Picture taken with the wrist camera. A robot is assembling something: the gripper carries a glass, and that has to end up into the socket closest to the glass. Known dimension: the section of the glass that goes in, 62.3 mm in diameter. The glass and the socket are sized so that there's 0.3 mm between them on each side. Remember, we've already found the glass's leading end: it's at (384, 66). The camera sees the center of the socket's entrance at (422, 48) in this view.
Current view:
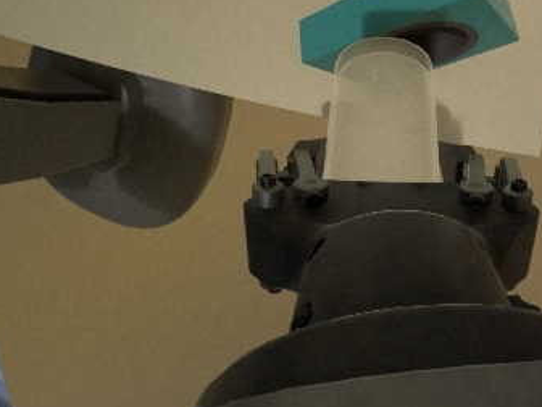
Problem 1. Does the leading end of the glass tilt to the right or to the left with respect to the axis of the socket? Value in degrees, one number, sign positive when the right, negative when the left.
7
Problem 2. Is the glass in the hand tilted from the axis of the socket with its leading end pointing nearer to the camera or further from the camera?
Further
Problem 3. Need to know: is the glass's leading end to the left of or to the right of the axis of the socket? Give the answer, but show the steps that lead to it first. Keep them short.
Leading end at (384, 66), socket at (422, 48)
Gap along the axis ≈ 10.4 mm
Pushed straight in, it lands at (381, 51)
Its miss has a component of 40.5 px to the left
Scale that way ≈ 1.52 px/mm
Offset = 40.5 / 1.52 = 26.6 mm
=> Left
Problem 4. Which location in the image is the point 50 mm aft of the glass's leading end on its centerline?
(382, 135)
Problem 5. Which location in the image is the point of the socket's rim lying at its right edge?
(468, 40)
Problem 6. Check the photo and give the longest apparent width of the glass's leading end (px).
93 px
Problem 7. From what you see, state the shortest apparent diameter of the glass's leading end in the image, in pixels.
57 px
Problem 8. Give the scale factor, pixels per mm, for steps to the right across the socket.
1.5
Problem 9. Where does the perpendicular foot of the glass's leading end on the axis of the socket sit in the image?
(425, 62)
